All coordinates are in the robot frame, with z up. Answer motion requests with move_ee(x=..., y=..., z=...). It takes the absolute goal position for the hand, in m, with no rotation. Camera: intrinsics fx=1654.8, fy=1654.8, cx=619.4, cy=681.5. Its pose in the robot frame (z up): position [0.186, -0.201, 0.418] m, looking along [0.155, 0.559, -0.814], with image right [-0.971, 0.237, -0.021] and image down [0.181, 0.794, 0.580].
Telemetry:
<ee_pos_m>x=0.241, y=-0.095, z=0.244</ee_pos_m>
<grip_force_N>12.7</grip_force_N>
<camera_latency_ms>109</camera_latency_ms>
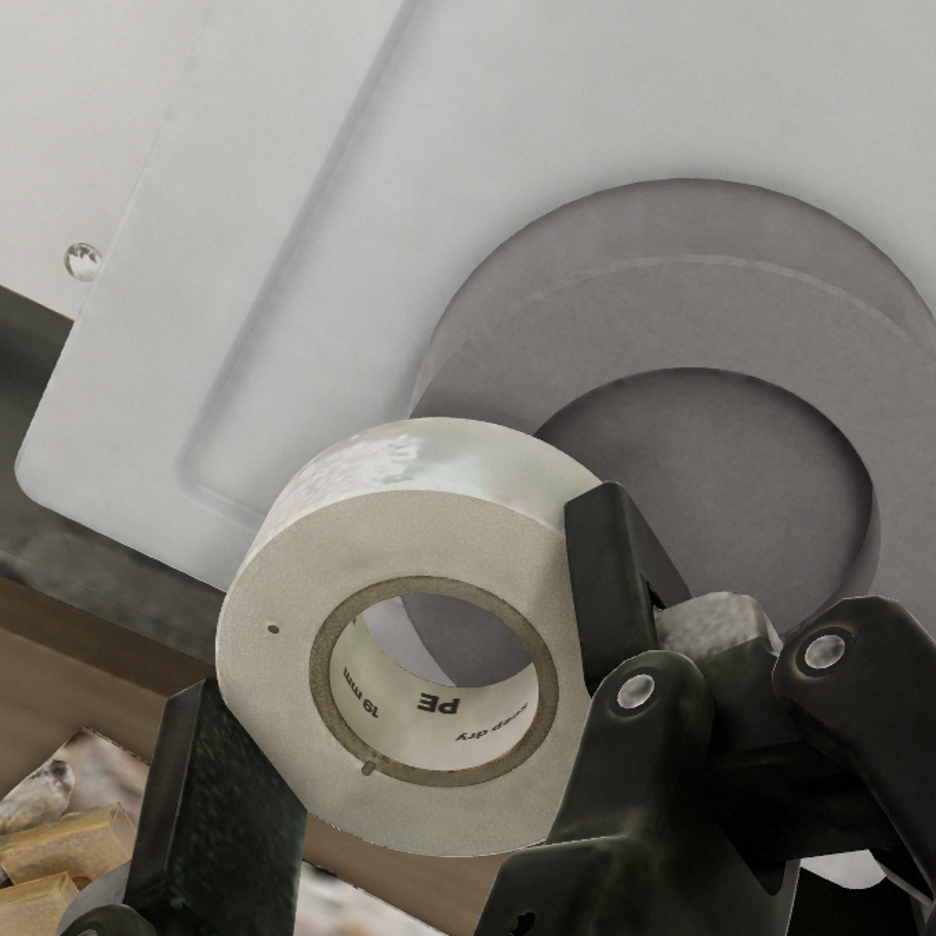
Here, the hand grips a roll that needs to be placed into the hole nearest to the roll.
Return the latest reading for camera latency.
109 ms

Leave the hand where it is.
move_ee(x=0.241, y=-0.095, z=0.244)
